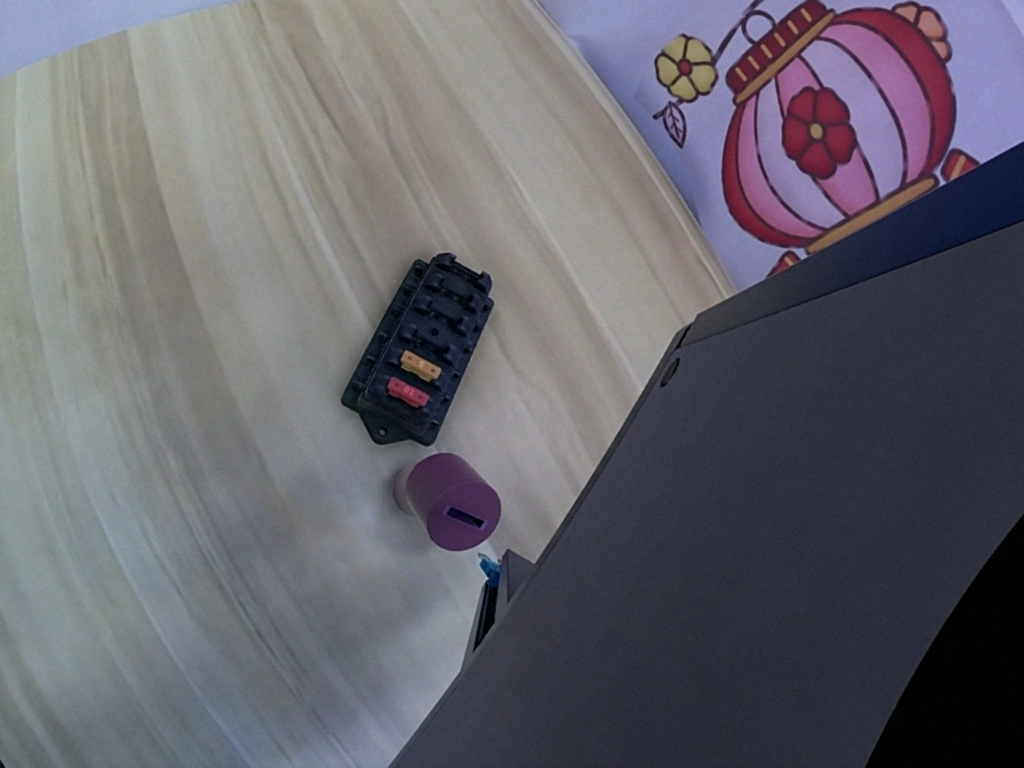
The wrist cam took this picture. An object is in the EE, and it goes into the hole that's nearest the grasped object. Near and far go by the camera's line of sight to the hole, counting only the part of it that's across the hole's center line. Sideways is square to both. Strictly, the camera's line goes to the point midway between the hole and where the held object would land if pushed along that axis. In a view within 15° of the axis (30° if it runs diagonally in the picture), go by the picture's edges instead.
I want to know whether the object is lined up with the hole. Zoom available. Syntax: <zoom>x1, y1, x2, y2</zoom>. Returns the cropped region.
<zoom>410, 470, 540, 600</zoom>
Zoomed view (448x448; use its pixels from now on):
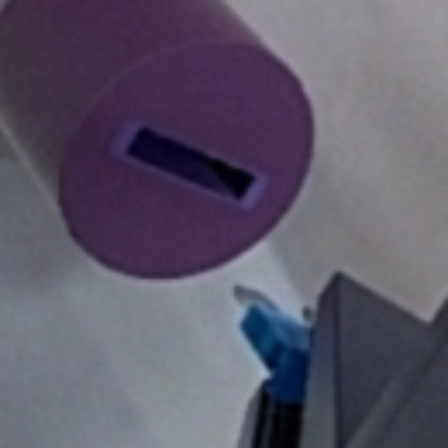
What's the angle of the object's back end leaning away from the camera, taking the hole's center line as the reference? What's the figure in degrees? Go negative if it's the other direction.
-2.9
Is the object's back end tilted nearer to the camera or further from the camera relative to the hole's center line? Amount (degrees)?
2.9° nearer
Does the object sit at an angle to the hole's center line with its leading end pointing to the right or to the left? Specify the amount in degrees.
0.5° right
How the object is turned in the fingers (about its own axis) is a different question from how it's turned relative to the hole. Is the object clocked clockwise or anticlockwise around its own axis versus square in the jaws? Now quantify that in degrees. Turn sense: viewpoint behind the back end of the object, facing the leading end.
2.1° anticlockwise
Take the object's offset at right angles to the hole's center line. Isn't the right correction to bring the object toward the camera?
No
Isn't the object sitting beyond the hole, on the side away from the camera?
No
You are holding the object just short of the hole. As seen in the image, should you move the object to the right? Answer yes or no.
Yes
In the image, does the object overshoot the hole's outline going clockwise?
No.
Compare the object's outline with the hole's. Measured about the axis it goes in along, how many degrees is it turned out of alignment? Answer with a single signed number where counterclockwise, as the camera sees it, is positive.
+2.7 degrees
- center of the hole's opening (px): (191, 165)
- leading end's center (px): (281, 301)
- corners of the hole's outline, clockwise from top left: (141, 126), (257, 176), (239, 202), (123, 154)
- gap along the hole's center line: 30 mm
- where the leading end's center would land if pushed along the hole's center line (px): (172, 166)
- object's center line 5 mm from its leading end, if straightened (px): (302, 327)
